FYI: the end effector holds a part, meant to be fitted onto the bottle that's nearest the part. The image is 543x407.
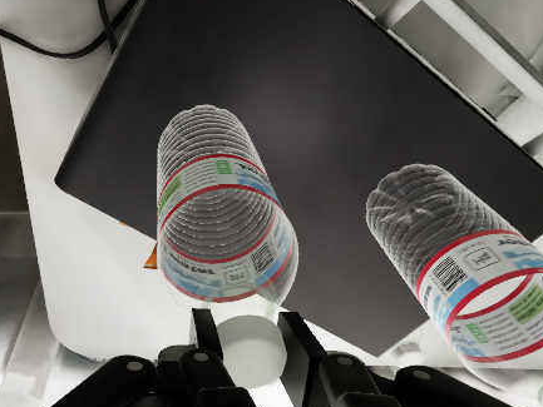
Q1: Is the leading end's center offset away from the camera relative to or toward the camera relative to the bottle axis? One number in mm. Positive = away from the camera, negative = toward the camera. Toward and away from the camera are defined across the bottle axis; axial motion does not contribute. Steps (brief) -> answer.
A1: Leading end at (244, 343), bottle at (237, 312)
Gap along the axis ≈ 13.3 mm
Pushed straight on, it lands at (239, 319)
Its miss has a component of 6.7 px away from the camera
Scale that way ≈ 1.93 px/mm
Offset = 6.7 / 1.93 = 3.5 mm
=> +3.5
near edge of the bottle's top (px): (232, 284)
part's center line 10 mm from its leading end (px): (248, 363)
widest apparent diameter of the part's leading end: 76 px
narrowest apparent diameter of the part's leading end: 54 px
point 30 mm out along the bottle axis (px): (249, 371)
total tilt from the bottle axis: 0°
